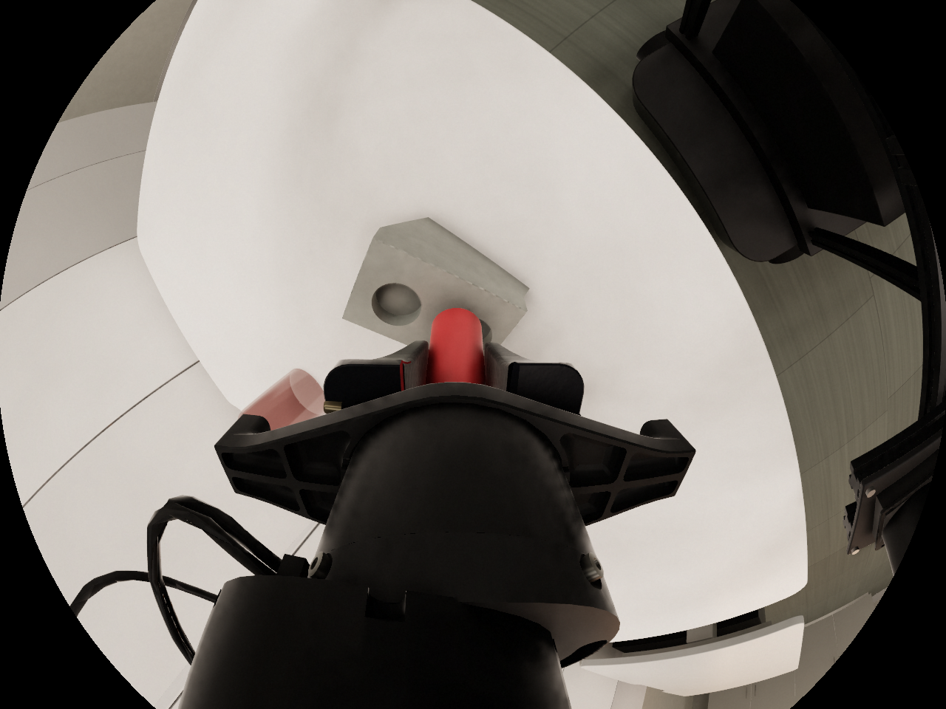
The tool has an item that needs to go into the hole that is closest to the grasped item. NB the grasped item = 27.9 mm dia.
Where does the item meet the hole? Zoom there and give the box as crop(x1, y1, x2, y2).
crop(340, 250, 520, 430)
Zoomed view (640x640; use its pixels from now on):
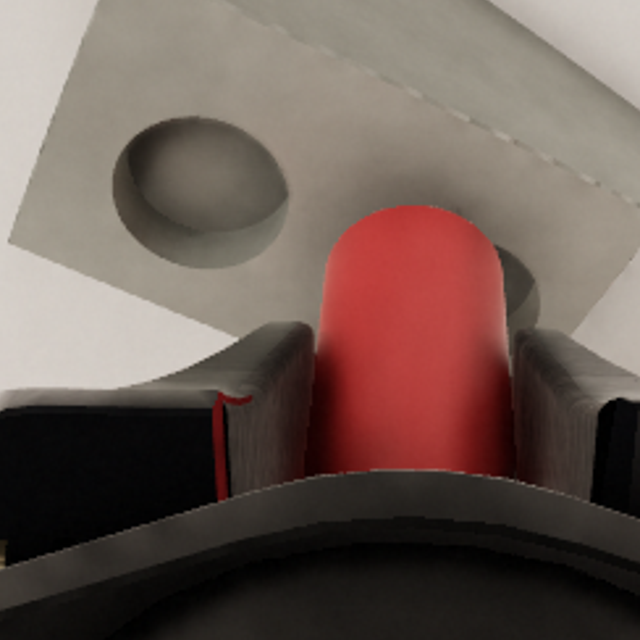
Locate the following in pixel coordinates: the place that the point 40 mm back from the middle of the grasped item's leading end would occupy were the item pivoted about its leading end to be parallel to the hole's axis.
x=406, y=460
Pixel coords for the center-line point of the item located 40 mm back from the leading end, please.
x=410, y=460
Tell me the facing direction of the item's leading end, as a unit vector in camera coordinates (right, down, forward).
[-0.03, -0.66, 0.75]
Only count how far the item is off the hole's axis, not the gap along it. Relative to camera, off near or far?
Near
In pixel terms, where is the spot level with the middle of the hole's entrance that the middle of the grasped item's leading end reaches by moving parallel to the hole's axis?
x=415, y=248
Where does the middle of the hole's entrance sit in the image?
x=454, y=307
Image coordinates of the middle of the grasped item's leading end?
x=413, y=277
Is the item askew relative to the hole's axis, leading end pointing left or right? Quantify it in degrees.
Left, 1°
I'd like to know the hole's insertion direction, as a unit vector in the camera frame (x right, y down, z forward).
[-0.01, -0.66, 0.75]
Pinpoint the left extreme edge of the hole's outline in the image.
x=369, y=305
